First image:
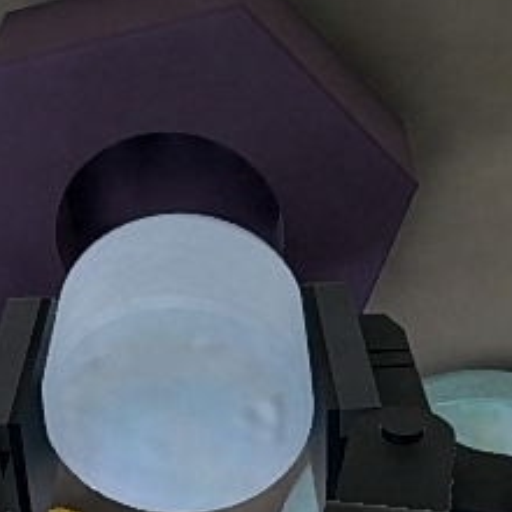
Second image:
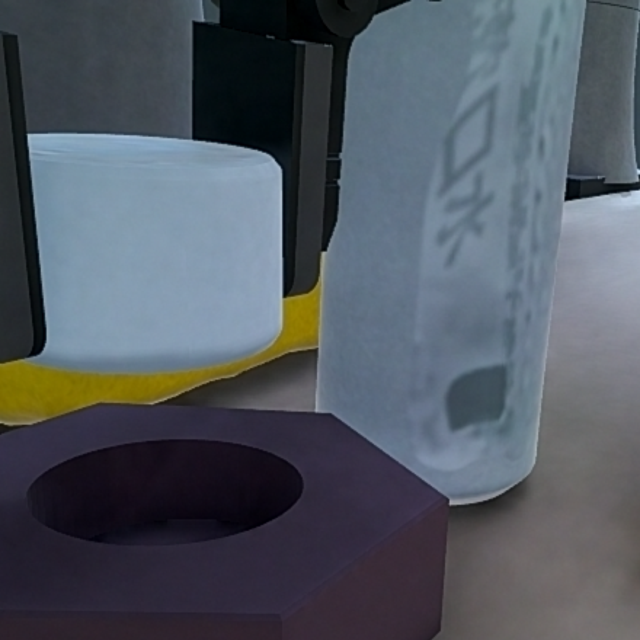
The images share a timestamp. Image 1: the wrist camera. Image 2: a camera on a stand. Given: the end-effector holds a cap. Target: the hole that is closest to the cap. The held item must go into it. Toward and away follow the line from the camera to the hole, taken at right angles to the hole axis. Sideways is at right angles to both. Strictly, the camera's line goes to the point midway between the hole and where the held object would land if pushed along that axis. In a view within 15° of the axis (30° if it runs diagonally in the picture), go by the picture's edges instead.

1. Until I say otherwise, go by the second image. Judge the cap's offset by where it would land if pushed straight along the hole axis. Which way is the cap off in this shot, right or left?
It's off to the left.

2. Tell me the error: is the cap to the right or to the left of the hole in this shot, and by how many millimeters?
To the left, 3 millimeters

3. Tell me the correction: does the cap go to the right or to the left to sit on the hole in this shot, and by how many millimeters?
To the right, 3 millimeters

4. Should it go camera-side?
No.

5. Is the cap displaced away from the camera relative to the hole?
No
